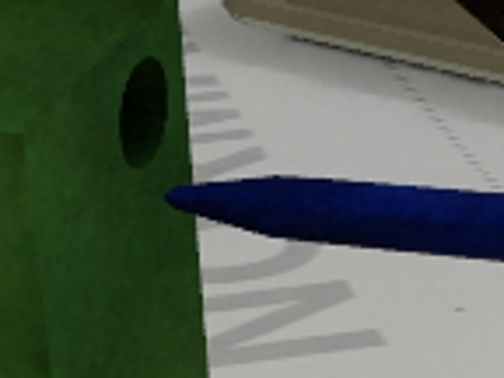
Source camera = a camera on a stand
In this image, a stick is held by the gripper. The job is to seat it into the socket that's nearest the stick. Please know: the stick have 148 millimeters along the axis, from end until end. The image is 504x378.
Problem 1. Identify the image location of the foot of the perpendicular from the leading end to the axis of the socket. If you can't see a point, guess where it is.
(180, 117)
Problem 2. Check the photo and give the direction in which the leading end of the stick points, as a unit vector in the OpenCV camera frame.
[-0.83, -0.09, 0.54]
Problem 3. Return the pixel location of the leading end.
(166, 196)
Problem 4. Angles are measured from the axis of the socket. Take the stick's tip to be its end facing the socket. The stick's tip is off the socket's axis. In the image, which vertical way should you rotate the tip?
Up
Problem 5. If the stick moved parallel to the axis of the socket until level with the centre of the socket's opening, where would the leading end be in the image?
(131, 191)
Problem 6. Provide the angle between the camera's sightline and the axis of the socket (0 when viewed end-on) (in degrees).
66°
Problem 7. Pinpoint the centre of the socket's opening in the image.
(144, 113)
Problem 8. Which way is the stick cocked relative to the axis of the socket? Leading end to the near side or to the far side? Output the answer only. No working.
far side
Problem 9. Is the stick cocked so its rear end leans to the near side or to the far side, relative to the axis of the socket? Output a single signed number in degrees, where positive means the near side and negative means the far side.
9
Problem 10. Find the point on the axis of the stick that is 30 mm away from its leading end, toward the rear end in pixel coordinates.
(437, 221)
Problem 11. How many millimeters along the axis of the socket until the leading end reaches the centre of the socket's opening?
4 mm
